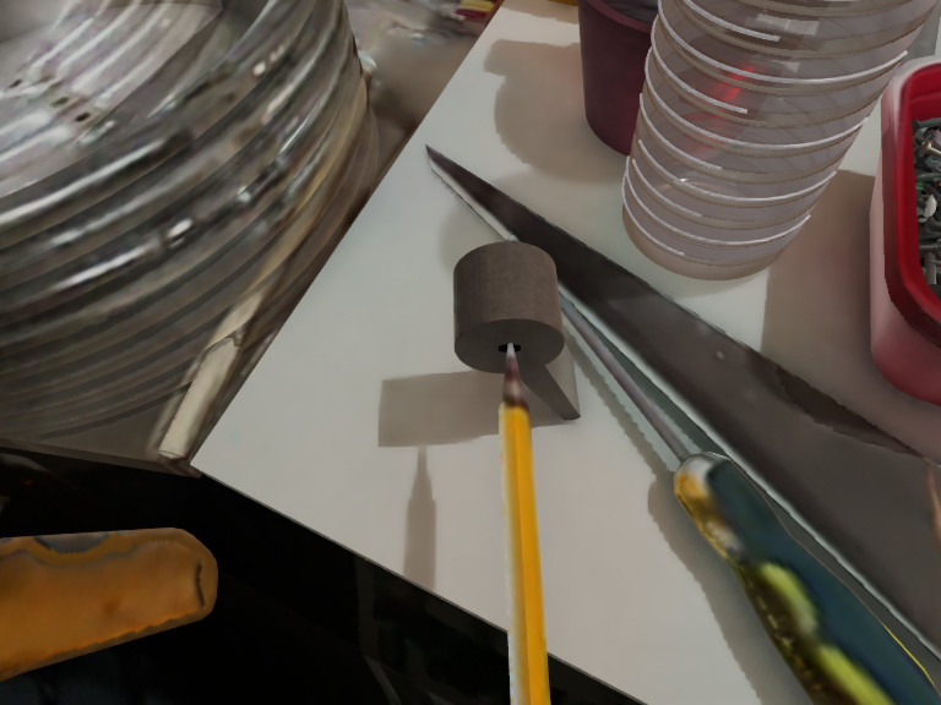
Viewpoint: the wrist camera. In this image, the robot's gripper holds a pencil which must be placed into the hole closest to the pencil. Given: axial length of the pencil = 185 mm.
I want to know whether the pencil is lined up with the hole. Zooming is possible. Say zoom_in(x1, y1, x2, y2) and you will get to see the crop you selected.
zoom_in(450, 300, 580, 430)
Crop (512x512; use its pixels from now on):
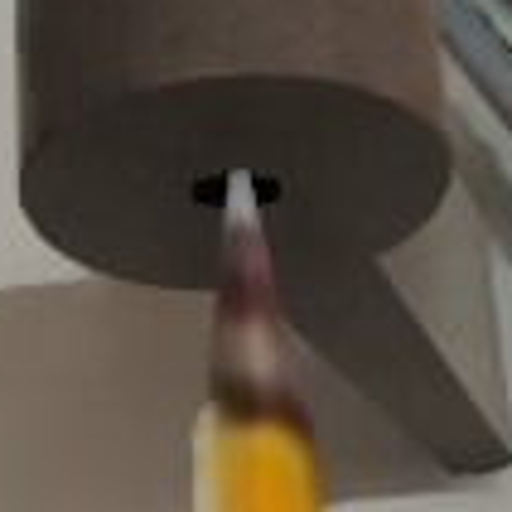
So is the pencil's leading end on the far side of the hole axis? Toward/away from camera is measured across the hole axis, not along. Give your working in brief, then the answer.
Leading end at (238, 174), hole at (235, 191)
Gap along the axis ≈ 1.8 mm
Pushed straight in, it lands at (237, 157)
Its miss has a component of 33.9 px to the near side
Scale that way ≈ 5.68 px/mm
Offset = 33.9 / 5.68 = 6.0 mm
Answer: no
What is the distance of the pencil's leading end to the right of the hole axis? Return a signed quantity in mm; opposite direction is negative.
0.4
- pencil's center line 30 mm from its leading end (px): (256, 492)
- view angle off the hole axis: 60 degrees
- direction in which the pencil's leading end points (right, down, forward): [-0.02, -0.87, 0.50]
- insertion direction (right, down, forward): [-0.03, -0.87, 0.50]
